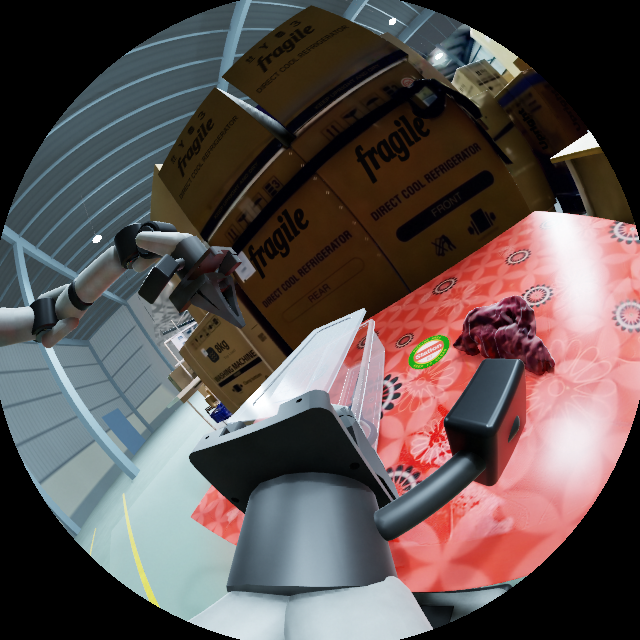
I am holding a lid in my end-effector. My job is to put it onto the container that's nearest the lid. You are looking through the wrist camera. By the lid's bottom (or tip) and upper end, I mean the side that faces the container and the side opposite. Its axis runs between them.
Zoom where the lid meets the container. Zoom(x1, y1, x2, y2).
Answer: zoom(220, 260, 490, 530)
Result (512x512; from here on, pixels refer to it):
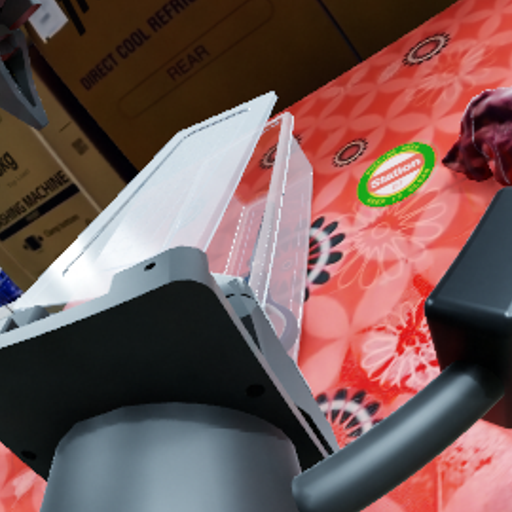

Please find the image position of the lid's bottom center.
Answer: [181, 180]

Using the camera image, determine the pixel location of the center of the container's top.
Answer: [215, 219]

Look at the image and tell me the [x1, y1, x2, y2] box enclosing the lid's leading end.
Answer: [14, 95, 278, 319]

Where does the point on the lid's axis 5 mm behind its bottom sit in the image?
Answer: [178, 175]

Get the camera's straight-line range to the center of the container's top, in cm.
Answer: 33.3 cm

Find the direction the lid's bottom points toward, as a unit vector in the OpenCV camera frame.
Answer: [0.47, 0.87, 0.14]

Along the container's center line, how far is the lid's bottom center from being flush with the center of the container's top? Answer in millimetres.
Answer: 41 mm

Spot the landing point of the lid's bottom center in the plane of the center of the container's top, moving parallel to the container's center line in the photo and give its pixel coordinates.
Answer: [214, 219]

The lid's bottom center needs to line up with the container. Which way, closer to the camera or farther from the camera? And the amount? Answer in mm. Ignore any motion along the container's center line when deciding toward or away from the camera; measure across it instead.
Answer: Can't tell exactly from this view: somewhere between 9 mm closer and 8 mm farther. A closer look or another angle would help.

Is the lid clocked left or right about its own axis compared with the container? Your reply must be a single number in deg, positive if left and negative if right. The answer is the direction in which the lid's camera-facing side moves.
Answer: -1

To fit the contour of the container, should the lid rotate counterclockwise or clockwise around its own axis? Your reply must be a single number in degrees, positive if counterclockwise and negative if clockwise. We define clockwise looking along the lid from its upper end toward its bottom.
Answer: -1

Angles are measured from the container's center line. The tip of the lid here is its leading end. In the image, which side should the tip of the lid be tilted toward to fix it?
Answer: Right

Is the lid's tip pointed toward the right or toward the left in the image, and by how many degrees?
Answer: Toward the left, 11°
